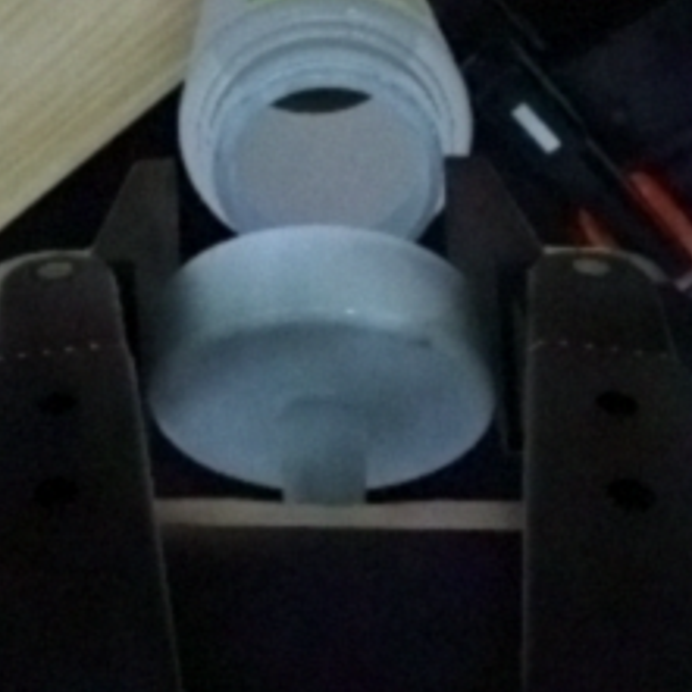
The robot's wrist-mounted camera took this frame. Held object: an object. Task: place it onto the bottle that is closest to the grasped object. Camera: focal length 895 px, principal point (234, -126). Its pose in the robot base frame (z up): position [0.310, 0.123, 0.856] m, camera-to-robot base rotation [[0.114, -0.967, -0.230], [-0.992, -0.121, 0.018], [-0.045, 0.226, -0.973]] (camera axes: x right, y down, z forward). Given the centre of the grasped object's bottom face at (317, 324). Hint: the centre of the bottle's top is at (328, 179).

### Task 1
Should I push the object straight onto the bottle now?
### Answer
Not yet. Swing the object's rear end 19.5 degrees nearer to the camera, pivoting on its leading end. Shift the object 3.2 mm to the right and 4.3 mm nearer to the camera. Then guide it straight on.
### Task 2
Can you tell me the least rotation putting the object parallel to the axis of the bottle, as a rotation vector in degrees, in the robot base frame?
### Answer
[-3, 19, 0]
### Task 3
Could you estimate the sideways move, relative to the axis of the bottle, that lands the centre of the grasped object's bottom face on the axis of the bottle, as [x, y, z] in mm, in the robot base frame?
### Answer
[4.8, -2.3, 0.0]
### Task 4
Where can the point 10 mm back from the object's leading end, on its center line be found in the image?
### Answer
(320, 408)
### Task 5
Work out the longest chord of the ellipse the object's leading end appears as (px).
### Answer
325
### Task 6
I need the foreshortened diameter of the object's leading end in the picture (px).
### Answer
184
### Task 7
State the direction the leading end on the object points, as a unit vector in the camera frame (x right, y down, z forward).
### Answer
[0.04, -0.54, 0.84]
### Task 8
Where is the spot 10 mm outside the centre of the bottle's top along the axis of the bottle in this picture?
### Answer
(333, 219)
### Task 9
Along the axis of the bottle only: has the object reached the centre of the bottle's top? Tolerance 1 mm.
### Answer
No
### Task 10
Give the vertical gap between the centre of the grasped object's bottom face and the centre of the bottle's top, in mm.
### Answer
25.1
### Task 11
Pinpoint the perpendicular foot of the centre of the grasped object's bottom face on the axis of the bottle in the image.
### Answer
(340, 293)
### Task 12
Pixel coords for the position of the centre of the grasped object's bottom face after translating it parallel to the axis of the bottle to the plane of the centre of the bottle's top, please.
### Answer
(309, 206)
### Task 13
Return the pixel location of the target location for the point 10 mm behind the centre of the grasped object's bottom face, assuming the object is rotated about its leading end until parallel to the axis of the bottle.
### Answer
(320, 387)
